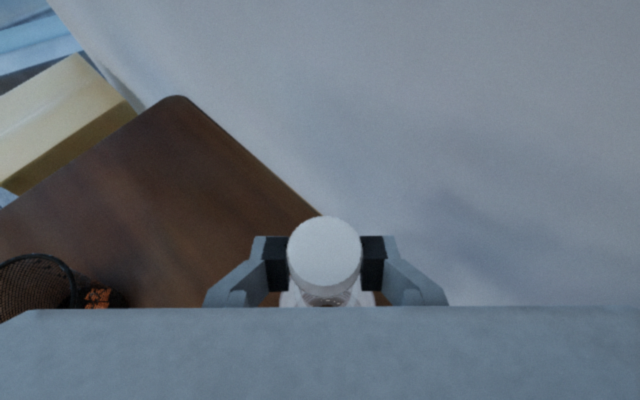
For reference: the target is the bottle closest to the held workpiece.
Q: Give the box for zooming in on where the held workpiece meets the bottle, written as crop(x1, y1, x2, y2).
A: crop(240, 200, 410, 370)
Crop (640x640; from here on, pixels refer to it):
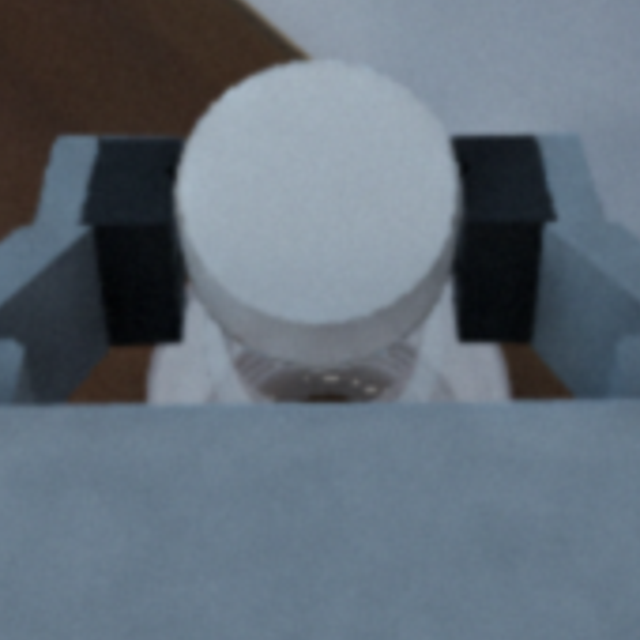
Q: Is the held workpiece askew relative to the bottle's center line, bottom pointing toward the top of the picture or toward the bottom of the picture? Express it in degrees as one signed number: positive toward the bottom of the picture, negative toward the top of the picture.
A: 1
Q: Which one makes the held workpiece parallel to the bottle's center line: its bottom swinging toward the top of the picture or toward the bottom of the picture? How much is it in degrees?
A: Up, 1 degree
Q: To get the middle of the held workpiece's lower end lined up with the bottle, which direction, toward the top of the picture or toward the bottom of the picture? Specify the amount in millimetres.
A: Down, 4 mm
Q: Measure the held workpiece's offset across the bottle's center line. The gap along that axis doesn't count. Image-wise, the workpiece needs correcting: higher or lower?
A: Lower
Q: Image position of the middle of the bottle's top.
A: x=323, y=331
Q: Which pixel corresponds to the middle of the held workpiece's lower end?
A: x=318, y=237
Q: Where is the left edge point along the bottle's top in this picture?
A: x=202, y=332
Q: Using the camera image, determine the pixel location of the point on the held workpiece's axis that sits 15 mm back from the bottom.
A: x=318, y=195
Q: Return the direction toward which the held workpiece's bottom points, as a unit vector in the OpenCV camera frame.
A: [0.01, 0.46, 0.89]
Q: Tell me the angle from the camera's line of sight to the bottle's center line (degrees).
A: 12 degrees
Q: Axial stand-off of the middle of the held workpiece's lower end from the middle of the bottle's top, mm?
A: Hard to tell when looking along the axis: about 19 to 38 mm. A side view would settle it.
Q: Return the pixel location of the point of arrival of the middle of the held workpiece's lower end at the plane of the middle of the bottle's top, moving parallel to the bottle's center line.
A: x=322, y=299
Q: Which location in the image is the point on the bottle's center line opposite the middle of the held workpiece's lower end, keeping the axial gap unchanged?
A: x=319, y=274
